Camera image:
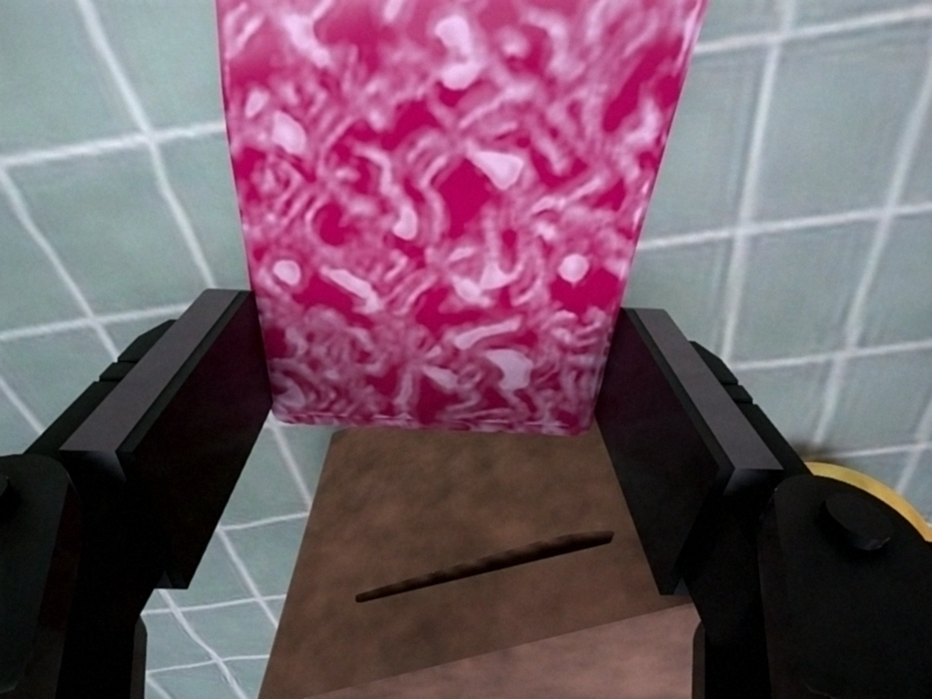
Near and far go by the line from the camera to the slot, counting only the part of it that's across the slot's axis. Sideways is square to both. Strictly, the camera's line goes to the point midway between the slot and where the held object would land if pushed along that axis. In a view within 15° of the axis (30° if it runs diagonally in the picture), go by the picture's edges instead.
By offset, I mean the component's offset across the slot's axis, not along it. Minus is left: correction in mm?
-7 mm
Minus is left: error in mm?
7 mm
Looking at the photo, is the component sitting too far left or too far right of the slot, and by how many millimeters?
Too far right, 7 mm
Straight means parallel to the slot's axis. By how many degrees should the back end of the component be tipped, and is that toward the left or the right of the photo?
25.2°, toward the left.
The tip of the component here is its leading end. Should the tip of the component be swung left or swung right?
It should be swung right.
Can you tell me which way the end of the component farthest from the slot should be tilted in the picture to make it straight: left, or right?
Left
